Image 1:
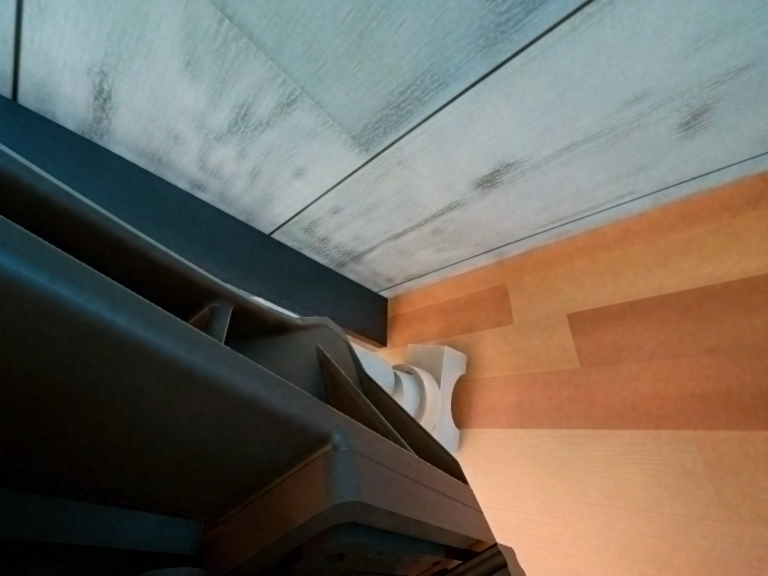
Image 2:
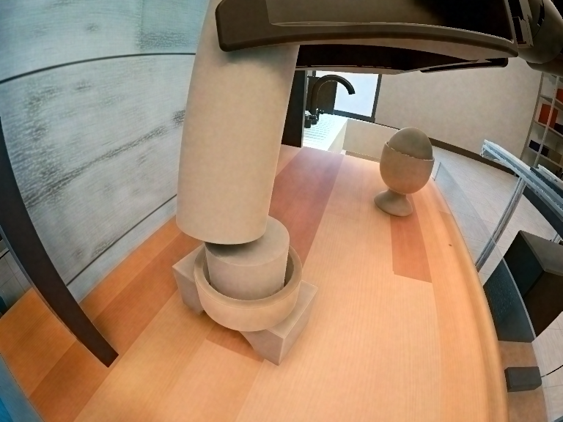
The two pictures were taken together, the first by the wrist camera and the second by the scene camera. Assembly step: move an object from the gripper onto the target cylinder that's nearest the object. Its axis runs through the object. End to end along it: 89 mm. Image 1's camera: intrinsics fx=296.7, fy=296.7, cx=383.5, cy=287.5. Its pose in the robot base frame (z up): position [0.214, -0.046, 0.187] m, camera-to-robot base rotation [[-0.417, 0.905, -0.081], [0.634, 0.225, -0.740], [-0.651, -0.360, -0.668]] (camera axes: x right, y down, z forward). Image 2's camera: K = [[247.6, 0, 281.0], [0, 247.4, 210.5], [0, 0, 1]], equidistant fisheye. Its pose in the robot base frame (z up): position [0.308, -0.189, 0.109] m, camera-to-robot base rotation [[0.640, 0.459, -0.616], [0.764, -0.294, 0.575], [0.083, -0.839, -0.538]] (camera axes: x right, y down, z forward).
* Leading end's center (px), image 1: [371, 381]
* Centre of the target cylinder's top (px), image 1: [383, 395]
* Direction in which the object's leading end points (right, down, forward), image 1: [0.43, 0.40, 0.81]
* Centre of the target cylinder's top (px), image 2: [246, 234]
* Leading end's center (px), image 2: [220, 223]
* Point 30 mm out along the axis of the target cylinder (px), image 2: [248, 147]
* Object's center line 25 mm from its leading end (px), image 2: [230, 144]
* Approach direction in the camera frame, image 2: [-0.08, 0.84, 0.54]
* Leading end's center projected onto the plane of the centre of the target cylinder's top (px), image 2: [221, 236]
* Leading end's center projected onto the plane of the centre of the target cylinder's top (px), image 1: [377, 382]

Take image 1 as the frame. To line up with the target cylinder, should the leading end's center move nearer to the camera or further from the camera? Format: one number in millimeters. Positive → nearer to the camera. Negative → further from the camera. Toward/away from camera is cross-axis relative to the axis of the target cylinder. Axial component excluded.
5.9

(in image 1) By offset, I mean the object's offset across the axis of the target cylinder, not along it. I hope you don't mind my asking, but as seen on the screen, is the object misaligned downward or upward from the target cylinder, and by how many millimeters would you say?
Upward, 5.9 mm

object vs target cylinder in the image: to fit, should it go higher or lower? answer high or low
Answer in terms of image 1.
low

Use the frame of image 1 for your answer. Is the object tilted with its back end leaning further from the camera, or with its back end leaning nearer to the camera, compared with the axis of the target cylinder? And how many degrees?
15 degrees nearer

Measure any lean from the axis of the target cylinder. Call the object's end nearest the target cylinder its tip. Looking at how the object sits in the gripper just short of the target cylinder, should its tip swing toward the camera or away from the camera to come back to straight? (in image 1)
Its tip should swing 15° toward the camera.

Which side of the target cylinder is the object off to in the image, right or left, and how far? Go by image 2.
Left, 8.3 mm

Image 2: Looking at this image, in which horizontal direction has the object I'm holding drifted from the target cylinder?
To the left.
